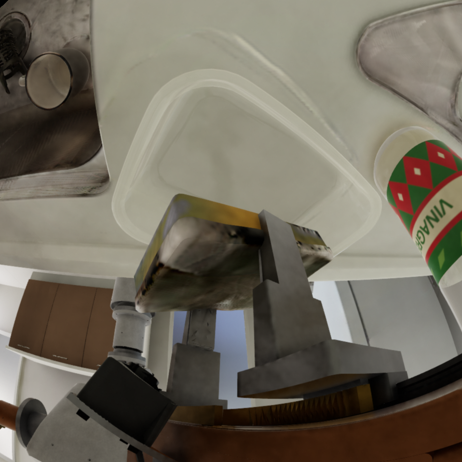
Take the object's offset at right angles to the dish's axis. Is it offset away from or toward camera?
Toward

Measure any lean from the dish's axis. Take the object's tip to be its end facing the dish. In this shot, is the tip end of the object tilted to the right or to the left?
It's tilted to the left.

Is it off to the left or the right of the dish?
left

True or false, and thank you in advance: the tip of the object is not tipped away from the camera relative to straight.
True

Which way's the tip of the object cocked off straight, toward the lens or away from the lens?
Toward

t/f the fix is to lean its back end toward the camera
true
